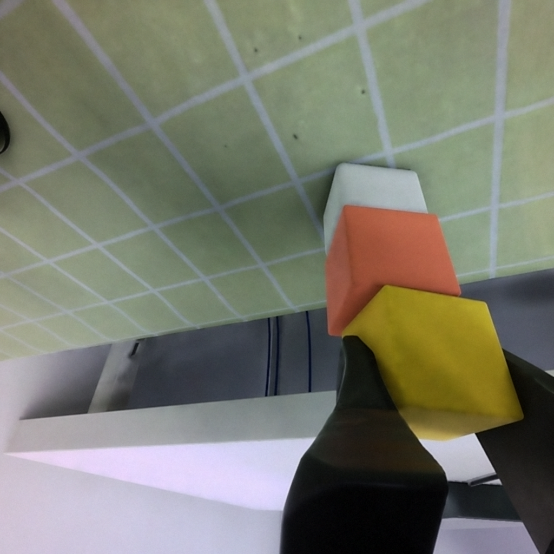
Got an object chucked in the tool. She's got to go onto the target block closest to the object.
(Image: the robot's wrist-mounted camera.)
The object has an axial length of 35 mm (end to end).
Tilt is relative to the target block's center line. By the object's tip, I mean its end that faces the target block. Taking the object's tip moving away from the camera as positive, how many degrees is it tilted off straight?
-3°
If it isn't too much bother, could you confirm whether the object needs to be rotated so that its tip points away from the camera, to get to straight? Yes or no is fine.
Yes
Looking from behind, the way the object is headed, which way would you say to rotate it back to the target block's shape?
Counterclockwise.
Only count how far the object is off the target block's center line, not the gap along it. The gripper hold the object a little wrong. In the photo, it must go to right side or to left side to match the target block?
Left side
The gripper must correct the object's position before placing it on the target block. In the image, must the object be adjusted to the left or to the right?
To the left
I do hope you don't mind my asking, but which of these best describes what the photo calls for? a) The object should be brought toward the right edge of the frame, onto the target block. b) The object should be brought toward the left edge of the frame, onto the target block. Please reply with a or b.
b
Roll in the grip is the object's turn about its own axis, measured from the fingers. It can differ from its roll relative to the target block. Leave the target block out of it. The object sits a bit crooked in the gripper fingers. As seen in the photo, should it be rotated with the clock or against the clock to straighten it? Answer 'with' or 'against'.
against
